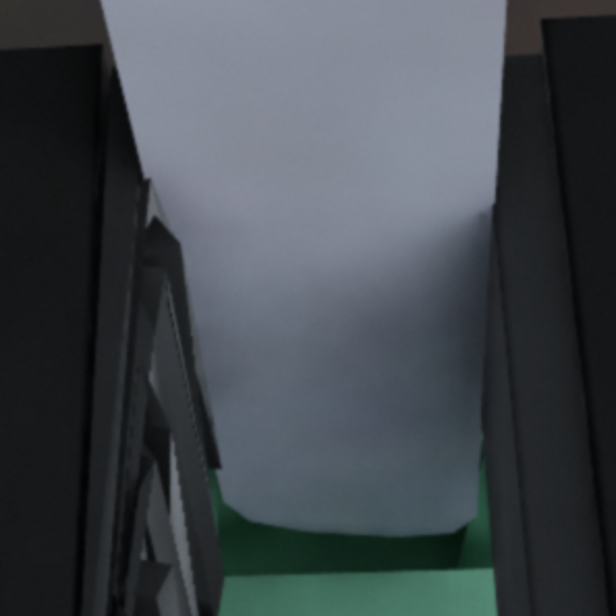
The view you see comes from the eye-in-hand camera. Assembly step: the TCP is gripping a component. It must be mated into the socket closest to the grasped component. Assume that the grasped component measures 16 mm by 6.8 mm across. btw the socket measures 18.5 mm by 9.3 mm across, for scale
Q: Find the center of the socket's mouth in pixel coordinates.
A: (355, 506)
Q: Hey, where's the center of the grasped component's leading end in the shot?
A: (354, 484)
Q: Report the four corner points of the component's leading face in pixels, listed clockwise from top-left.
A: (259, 430), (457, 441), (453, 540), (251, 528)
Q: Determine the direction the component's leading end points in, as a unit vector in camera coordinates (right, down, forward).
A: [0.08, 0.47, 0.88]
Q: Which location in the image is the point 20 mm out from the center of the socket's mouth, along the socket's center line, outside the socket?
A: (372, 371)
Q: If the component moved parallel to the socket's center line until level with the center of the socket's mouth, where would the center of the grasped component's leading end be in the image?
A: (352, 500)
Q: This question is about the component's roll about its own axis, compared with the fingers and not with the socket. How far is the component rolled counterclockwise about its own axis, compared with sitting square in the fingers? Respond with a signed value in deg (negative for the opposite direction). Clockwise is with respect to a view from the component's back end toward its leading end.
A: -6
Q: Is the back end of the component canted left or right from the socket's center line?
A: left
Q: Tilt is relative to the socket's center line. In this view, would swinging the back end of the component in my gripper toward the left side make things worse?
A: Yes
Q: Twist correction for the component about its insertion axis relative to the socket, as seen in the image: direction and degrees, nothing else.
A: counterclockwise 7°
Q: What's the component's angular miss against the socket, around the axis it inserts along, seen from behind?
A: 7 degrees clockwise
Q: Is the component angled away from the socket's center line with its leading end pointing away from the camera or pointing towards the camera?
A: away
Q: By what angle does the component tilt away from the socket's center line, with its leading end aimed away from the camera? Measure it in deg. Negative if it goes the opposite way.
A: 5
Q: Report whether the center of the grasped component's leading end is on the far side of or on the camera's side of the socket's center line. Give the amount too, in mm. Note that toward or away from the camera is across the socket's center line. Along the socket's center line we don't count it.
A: 0 mm
